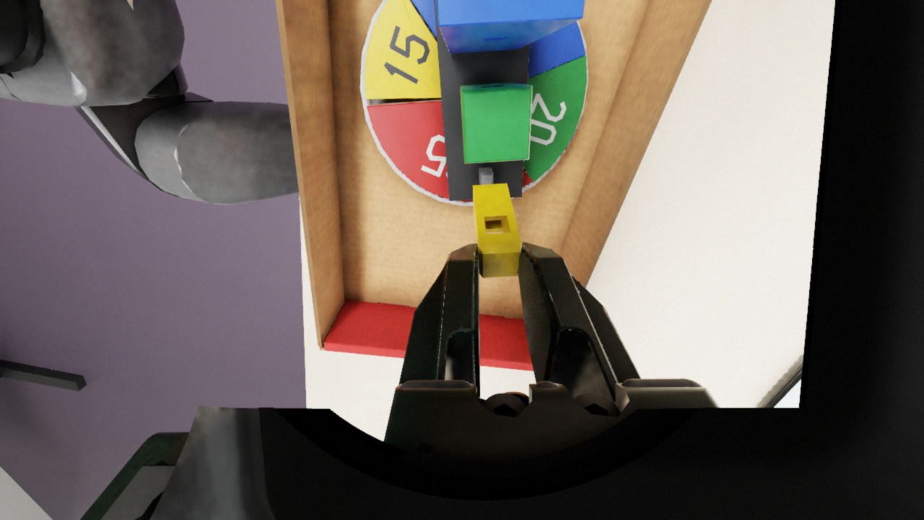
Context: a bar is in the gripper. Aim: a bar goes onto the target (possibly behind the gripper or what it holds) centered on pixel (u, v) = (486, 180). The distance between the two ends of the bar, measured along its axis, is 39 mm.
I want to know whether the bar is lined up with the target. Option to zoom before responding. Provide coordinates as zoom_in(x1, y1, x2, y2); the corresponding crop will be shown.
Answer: zoom_in(450, 170, 550, 270)
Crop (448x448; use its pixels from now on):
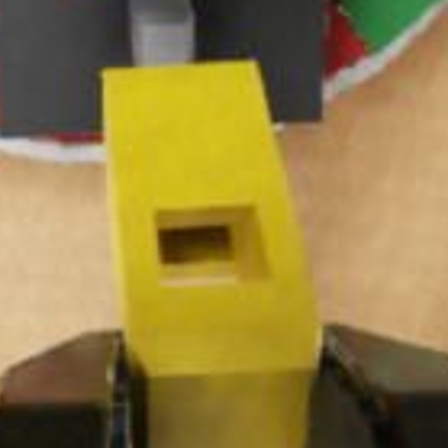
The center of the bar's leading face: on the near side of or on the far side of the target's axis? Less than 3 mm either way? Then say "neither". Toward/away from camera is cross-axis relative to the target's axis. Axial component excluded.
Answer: neither
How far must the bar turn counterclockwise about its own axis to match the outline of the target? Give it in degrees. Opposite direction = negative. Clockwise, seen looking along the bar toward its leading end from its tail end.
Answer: -0.4
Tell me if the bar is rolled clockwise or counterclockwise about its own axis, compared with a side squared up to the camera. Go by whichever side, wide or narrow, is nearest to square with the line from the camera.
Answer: Clockwise
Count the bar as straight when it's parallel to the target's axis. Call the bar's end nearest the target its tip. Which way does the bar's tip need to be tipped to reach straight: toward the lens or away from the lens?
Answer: Away from the lens, by 15.0°.
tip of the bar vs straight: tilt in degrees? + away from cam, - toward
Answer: -15.0°
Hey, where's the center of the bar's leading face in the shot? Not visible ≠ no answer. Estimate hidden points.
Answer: [178, 127]
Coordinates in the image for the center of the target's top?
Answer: [166, 47]
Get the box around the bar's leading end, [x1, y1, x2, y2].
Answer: [102, 58, 256, 192]
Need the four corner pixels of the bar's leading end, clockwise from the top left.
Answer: [102, 68], [256, 58], [249, 183], [106, 192]
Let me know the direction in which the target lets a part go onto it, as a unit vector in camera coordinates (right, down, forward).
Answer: [-0.01, -0.51, 0.86]
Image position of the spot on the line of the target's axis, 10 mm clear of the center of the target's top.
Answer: [173, 75]
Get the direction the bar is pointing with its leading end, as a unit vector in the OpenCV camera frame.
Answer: [-0.03, -0.72, 0.70]
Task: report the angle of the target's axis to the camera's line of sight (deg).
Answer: 16.9
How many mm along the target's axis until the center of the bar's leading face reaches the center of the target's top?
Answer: 25.4 mm
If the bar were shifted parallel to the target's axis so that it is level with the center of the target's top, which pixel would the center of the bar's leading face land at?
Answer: [159, 49]
